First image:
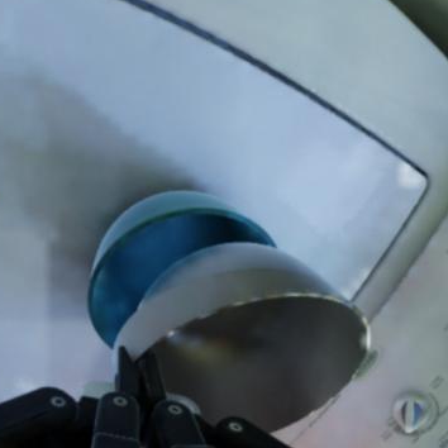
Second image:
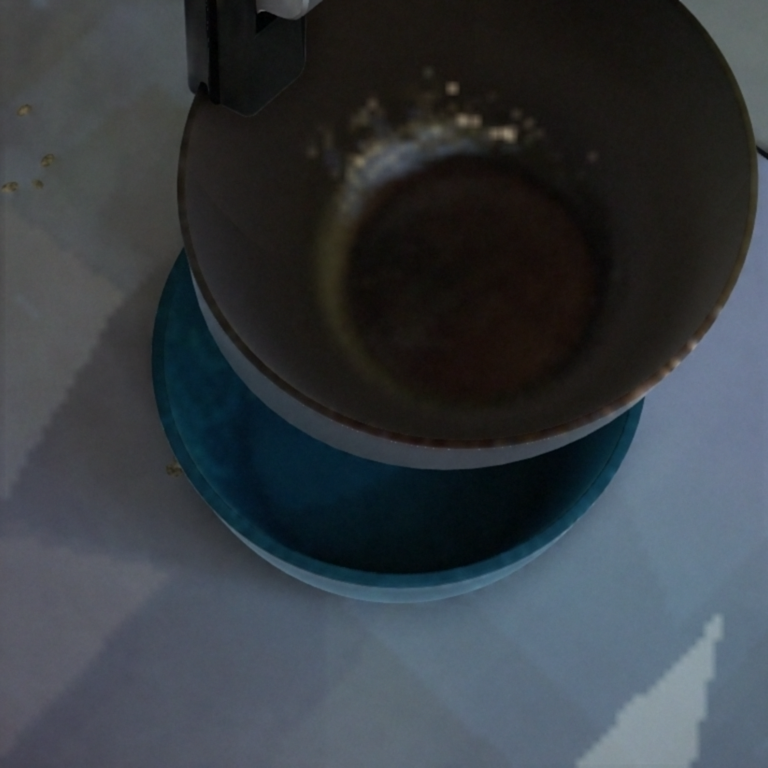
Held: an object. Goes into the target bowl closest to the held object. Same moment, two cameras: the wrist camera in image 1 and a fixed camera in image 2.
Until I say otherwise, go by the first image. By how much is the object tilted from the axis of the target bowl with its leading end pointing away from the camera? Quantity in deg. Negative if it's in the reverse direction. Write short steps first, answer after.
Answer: If it were straight, the object would be seen about 43° from end-on
It's seen about 47° from end-on
Its rear end leans 47 - 43 = 4° away from the camera, so its leading end points toward the camera
Answer: -4

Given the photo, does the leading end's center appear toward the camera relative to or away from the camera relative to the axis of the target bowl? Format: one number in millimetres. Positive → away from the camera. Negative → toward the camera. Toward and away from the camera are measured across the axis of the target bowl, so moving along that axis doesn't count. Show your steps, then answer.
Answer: The first image: leading end at (219, 295), target bowl at (189, 299)
The second image: leading end at (468, 283), target bowl at (399, 346)
Let g be the gap along the axis, d the offset away from the first image's camera, and s the offset to the right in the first image
s ≈ 16.4 mm
In the first image it looks 3.1 mm out along the axis: 0.67 g + 0.74 d - 0.04 s = 3.1
In the second image it looks 15.0 mm out along the axis: 0.41 g - 0.91 d + 0.08 s = 15.0
Solving: g = 14.8 mm, d = -8.4 mm
Answer: -8.4

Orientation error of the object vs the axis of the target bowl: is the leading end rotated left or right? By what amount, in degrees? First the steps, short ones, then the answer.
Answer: Leading end at (219, 295)
50 mm back along its center line: (245, 369)
If it were straight, that would be at (250, 362)
The difference has a component of 6.8 px left
At about 2.21 px/mm, that's 6.8 / 2.21 = 3.1 mm
Its rear end leans asin(3.1 / 50) = 4° that way, so its leading end points right
Answer: 4° right
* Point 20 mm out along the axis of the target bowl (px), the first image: (198, 322)
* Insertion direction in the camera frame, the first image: [-0.25, -0.49, 0.84]
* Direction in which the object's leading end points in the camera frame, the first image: [-0.21, -0.56, 0.80]
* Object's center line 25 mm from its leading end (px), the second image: (467, 240)
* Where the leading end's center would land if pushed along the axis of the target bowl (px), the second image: (466, 310)
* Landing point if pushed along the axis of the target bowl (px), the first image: (212, 278)

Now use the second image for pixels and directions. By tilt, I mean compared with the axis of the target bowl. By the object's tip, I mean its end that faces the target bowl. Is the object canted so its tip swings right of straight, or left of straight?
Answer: Right

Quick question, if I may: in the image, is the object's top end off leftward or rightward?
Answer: It is off 3° leftward.

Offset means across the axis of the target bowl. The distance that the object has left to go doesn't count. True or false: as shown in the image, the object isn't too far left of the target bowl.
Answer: True

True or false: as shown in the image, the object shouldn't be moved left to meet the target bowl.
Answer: False

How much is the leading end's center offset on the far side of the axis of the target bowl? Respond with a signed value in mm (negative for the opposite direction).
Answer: 10.5
